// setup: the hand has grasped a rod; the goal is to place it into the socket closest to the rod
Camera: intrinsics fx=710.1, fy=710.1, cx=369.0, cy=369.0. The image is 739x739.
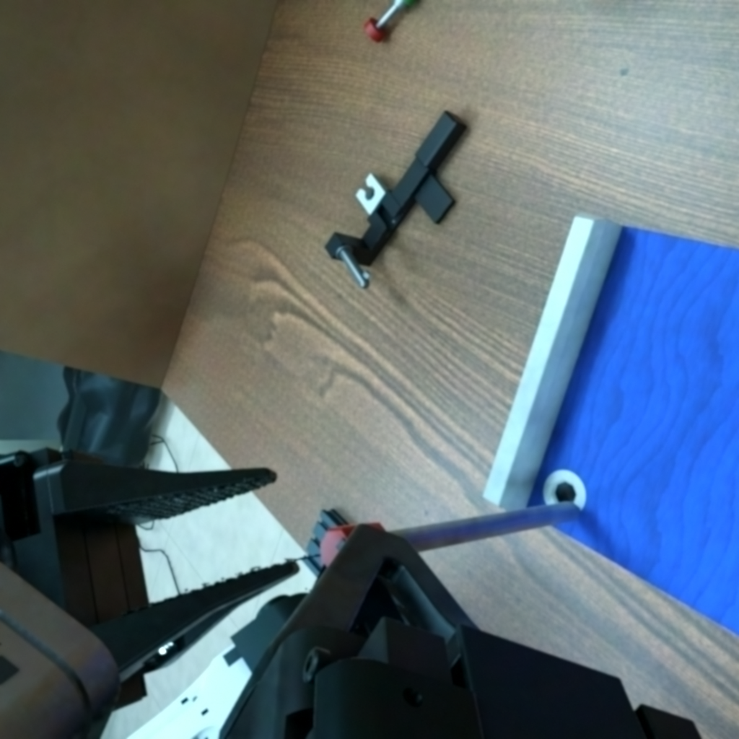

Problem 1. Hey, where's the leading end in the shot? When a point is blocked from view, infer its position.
(576, 509)
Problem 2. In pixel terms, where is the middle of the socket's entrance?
(564, 493)
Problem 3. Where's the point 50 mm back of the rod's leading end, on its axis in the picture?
(499, 524)
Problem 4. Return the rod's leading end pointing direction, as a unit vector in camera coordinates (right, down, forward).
[0.71, 0.05, 0.70]
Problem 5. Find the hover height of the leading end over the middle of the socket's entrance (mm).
1.4 mm
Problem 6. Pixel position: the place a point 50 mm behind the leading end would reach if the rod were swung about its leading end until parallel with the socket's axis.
(497, 521)
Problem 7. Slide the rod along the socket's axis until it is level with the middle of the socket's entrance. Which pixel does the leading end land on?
(578, 509)
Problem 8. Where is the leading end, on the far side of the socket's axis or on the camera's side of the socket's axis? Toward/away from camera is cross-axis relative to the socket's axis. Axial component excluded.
camera's side
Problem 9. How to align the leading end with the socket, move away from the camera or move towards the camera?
away
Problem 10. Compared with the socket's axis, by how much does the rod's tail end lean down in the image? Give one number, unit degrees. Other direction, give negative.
1
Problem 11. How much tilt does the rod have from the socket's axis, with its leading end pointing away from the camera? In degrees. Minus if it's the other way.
1
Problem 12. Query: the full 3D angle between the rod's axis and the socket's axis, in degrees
1°
